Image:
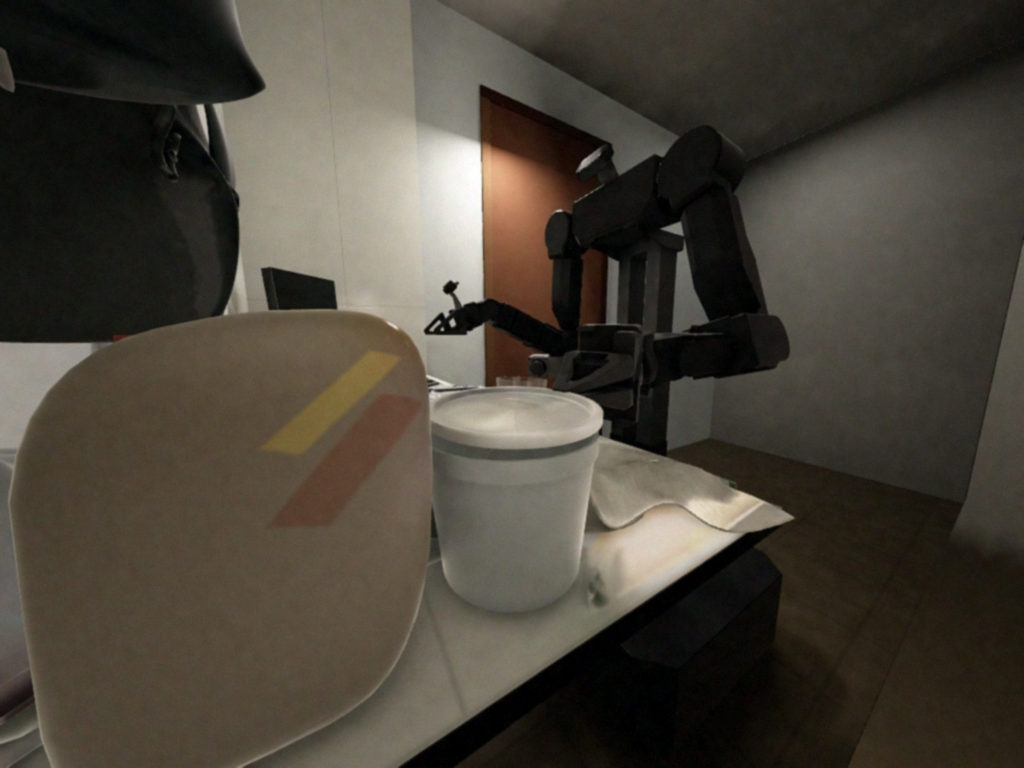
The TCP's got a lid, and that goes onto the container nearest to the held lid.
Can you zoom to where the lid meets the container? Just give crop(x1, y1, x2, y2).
crop(360, 240, 670, 550)
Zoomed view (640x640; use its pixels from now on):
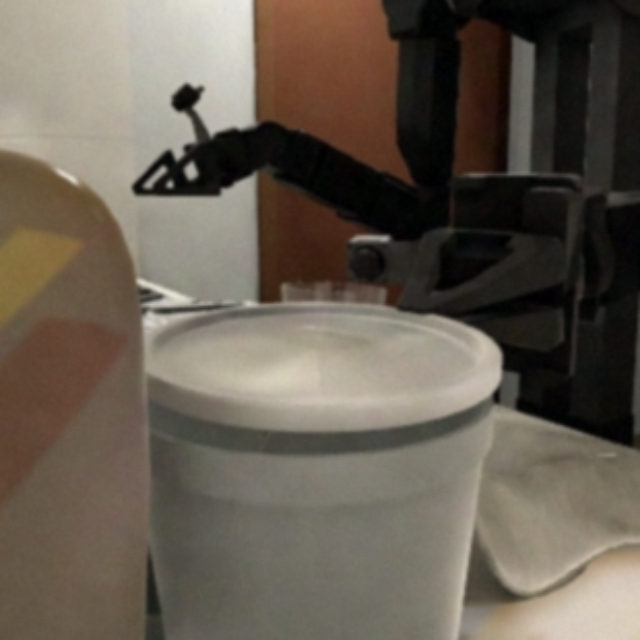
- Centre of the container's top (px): (309, 387)
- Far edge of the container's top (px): (309, 347)
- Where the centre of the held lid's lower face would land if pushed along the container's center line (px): (316, 378)
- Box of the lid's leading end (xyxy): [132, 317, 500, 431]
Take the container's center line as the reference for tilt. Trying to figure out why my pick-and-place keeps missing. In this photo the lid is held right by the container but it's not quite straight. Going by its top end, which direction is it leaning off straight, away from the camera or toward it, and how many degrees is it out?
Toward the camera, 4°
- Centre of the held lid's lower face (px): (316, 358)
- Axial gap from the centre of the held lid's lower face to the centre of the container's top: 6.9 mm
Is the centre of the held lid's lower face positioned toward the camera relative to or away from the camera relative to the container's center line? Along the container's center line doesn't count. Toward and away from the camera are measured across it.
Away
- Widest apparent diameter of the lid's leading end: 369 px
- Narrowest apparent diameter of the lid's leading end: 115 px
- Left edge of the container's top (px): (131, 388)
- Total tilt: 4°
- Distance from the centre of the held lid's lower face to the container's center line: 10.6 mm
